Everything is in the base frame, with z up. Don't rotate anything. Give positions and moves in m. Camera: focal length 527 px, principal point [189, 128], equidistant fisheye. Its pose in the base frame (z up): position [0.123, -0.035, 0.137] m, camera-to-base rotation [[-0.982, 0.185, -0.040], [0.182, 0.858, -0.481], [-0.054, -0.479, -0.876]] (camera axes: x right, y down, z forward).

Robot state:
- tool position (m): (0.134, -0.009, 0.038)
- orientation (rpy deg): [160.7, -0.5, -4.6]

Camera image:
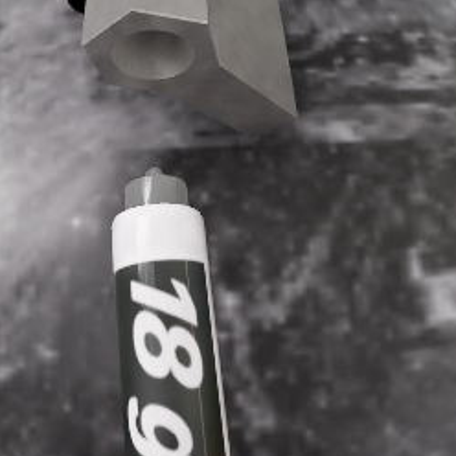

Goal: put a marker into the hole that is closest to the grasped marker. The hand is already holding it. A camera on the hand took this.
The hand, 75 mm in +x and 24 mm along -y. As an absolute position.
(0.209, -0.033, 0.038)
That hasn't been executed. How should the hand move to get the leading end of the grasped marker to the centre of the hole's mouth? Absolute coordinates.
(0.130, -0.035, 0.040)
